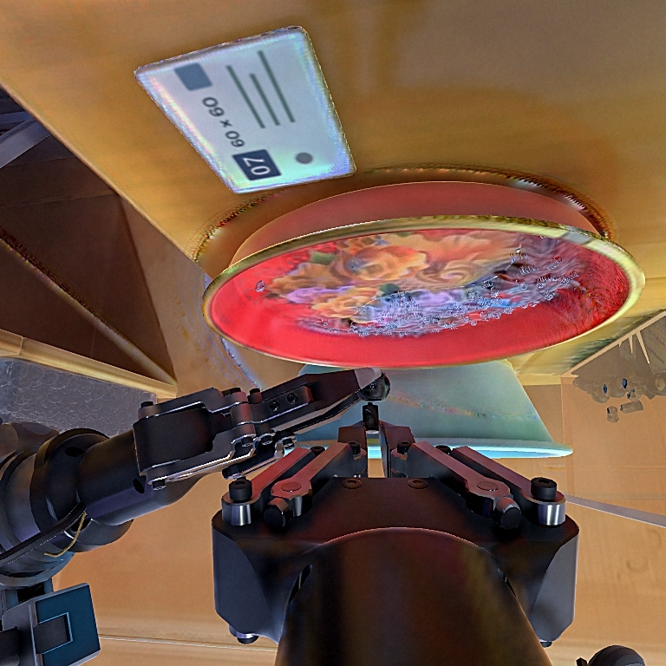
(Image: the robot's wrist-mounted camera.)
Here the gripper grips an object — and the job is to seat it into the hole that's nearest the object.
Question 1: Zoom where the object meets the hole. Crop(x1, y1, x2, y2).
crop(300, 370, 400, 470)
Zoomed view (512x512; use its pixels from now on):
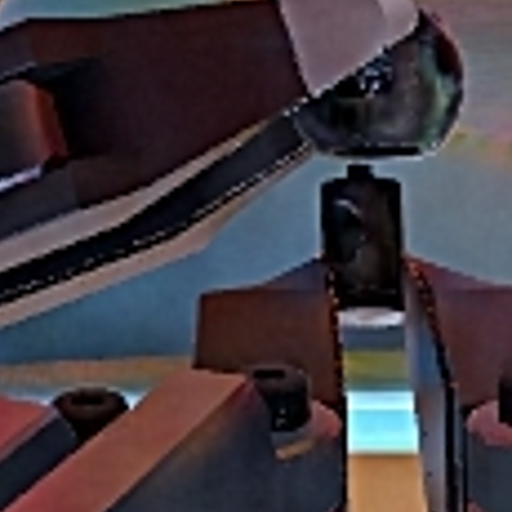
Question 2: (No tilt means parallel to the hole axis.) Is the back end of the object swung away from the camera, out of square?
No
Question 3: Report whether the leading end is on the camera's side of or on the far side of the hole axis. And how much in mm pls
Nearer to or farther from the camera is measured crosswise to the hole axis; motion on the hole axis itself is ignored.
Hard to tell from this view: probably between 5.0 mm to the camera's side and 9.0 mm to the far side. I'd look again from closer, or from another side.
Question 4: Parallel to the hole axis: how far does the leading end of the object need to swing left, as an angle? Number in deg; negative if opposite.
-0.6
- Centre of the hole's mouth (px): (376, 152)
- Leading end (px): (359, 165)
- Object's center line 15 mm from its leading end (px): (365, 314)
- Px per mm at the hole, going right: 10.0
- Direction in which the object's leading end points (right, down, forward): [0.00, -0.92, 0.40]
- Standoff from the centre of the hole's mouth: 1.0 mm
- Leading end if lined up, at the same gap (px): (377, 162)
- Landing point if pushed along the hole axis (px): (359, 155)
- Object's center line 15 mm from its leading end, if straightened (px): (363, 317)
